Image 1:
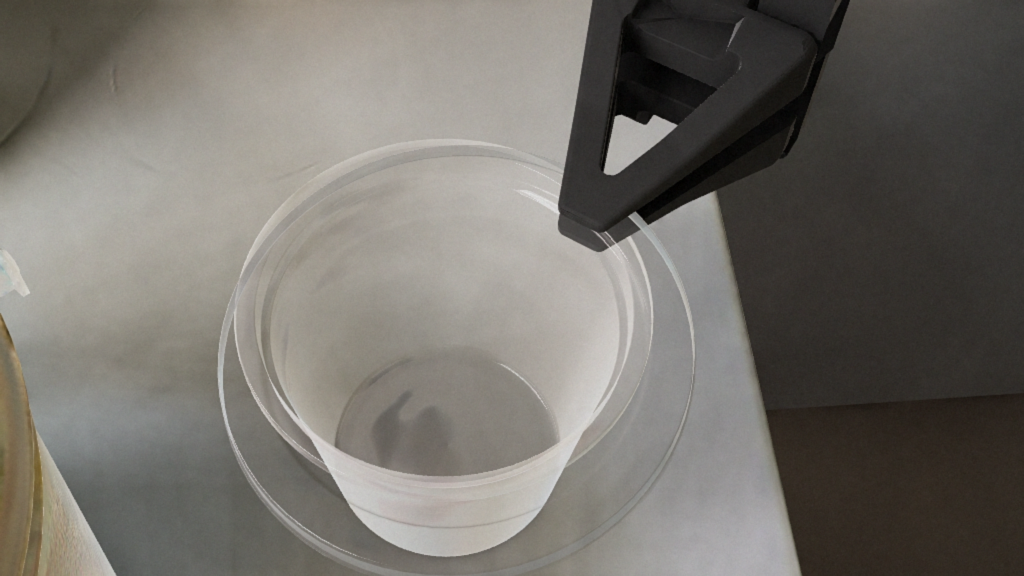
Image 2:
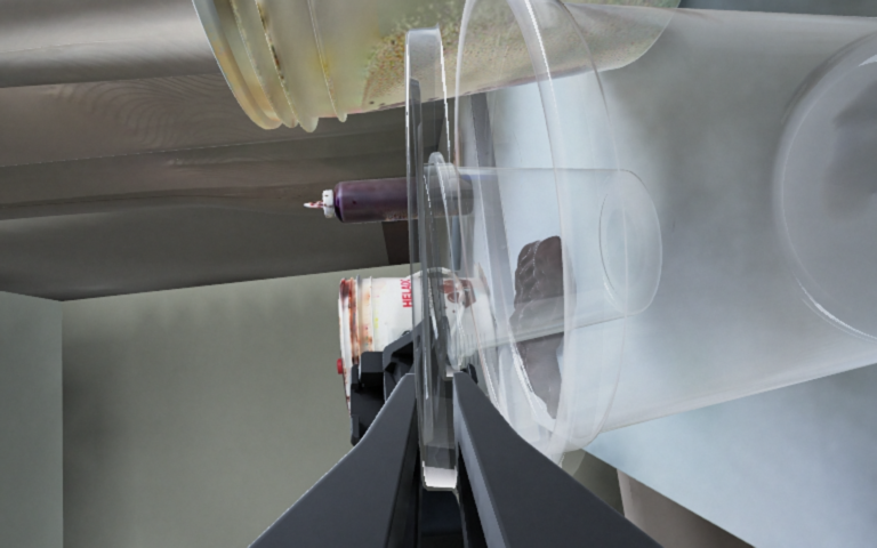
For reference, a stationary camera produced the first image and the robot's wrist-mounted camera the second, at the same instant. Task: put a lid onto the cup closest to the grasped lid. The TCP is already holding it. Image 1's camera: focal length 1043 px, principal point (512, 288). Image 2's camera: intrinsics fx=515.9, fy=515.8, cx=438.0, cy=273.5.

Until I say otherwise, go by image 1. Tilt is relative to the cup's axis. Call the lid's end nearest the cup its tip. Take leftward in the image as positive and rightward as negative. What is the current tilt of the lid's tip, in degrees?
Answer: -4°

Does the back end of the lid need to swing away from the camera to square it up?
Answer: Yes

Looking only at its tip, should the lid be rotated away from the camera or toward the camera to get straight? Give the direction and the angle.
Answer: Toward the camera, 3°

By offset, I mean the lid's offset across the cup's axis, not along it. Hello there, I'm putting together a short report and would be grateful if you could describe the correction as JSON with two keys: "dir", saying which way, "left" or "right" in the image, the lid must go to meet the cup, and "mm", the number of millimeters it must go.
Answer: {"dir": "left", "mm": 3.0}

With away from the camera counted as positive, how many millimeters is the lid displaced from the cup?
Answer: -22.4 mm

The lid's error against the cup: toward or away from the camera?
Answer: Toward
